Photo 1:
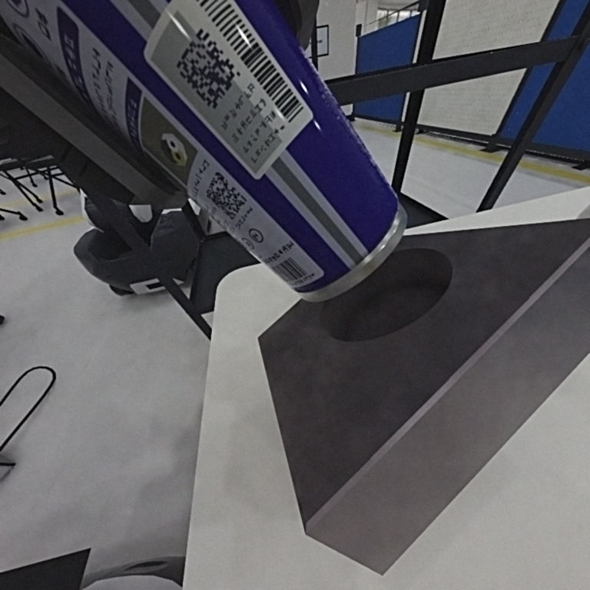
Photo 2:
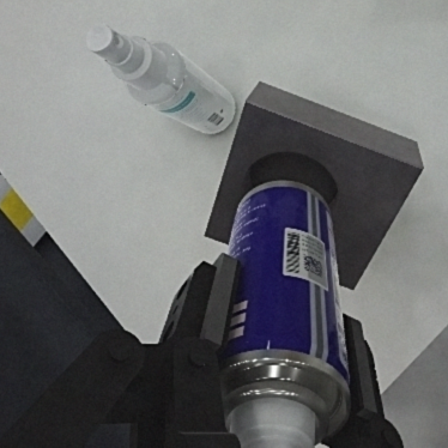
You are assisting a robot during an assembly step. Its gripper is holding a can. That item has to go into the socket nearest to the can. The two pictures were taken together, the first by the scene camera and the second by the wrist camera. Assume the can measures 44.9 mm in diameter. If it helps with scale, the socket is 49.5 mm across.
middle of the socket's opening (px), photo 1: (373, 289)
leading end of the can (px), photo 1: (344, 254)
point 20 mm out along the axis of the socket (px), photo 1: (346, 248)
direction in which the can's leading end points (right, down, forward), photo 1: [0.69, 0.62, 0.36]
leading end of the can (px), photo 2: (283, 220)
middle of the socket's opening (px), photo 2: (289, 195)
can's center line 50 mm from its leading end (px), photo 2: (279, 302)
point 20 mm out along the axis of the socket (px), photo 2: (282, 218)
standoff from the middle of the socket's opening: 17.9 mm
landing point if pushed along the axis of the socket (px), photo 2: (289, 199)
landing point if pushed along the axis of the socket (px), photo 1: (368, 290)

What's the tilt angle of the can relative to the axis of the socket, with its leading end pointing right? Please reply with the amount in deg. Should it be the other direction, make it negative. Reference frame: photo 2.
-8

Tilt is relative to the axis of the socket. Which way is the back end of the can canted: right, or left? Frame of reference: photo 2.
It's canted right.

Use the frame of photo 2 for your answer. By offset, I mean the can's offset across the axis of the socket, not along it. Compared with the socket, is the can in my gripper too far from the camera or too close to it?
It's too far from the camera.

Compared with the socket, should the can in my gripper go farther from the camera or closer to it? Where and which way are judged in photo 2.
It should go closer to the camera.
